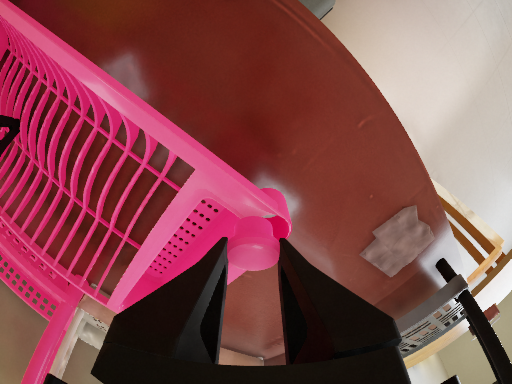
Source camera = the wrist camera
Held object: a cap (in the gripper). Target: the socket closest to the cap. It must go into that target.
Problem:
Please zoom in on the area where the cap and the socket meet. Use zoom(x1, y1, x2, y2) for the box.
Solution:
zoom(180, 150, 310, 280)
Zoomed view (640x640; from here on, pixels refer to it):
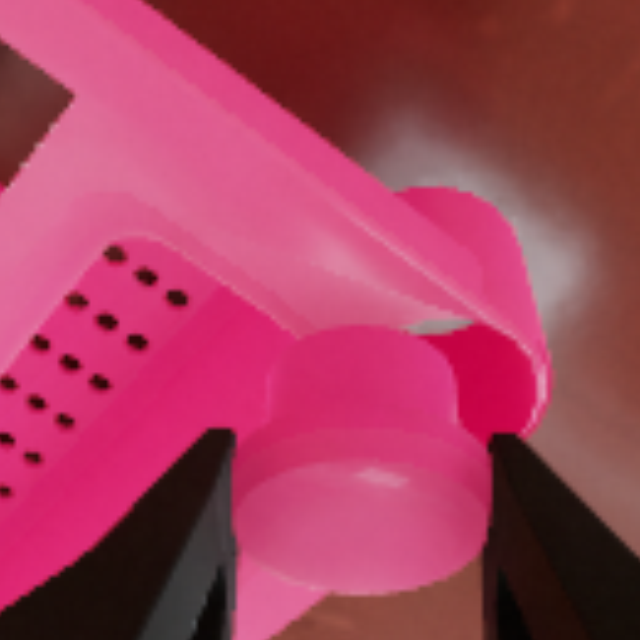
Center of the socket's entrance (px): (445,396)
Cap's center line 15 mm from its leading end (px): (361,494)

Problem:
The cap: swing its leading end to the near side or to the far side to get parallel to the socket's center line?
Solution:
Far side

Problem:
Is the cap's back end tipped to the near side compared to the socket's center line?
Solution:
No
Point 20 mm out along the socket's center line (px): (456,505)

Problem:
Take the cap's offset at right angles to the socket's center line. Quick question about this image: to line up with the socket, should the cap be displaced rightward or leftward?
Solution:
It should be displaced rightward.

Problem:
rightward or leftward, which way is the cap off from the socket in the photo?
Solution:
leftward

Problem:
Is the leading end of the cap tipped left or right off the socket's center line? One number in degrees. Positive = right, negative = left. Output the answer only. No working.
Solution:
1

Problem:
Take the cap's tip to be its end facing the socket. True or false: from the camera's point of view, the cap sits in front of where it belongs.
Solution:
True

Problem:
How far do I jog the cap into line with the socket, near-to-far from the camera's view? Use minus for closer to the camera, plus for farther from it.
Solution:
+7.4 mm
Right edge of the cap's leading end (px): (455,384)
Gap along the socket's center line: 7.0 mm
